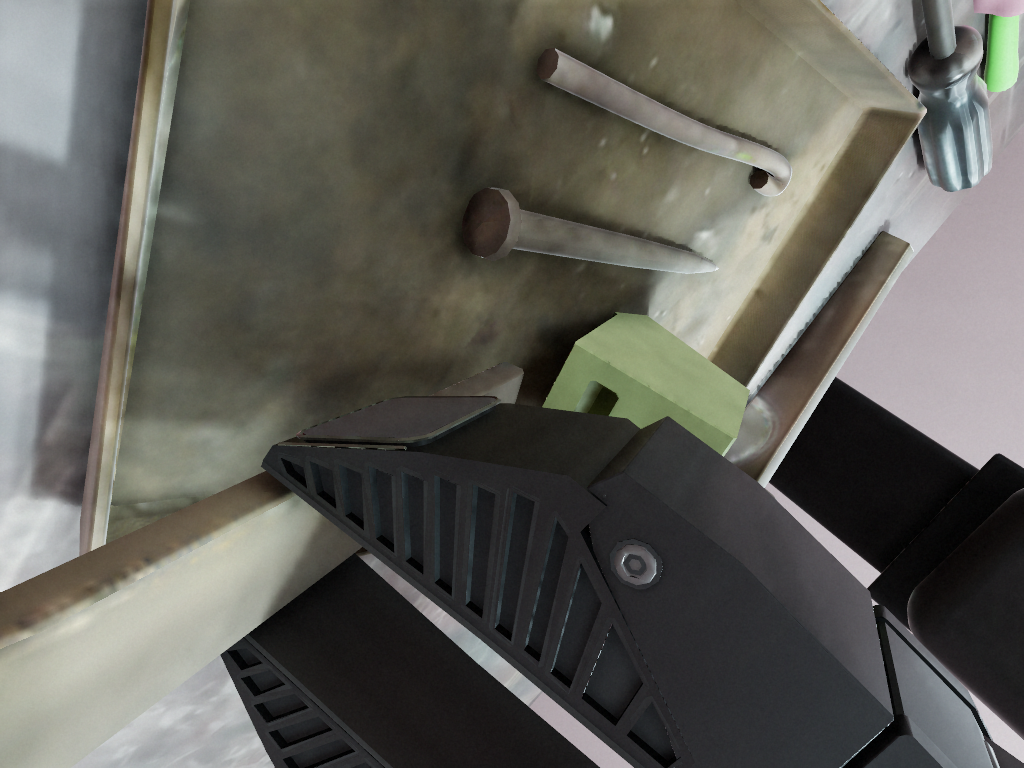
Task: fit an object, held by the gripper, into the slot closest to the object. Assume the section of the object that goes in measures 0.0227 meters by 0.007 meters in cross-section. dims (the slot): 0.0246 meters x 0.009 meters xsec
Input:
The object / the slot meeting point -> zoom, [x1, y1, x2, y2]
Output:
[380, 210, 680, 510]
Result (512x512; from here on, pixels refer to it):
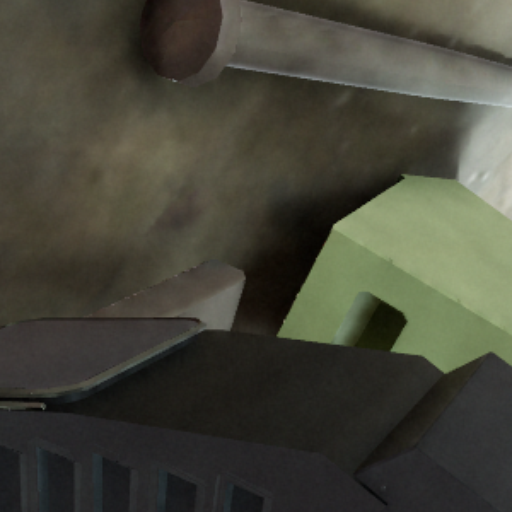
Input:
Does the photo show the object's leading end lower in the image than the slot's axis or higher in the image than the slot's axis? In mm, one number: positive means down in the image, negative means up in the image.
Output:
-7.2
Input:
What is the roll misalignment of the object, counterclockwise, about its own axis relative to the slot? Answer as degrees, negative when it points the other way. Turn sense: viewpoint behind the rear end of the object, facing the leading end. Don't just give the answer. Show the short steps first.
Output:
Across its leading end, its midline runs from (193,317) to (231,334)
Matched to the slot, that would run from (194,314) to (230,337)
So it's rolled about 9° counterclockwise
Final answer: 9
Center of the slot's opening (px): (350,363)
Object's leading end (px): (212,325)
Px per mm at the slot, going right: 6.0
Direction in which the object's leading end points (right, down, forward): [0.40, -0.23, 0.89]
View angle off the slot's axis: 26°
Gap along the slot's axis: 11.2 mm
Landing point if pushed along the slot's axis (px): (240,306)
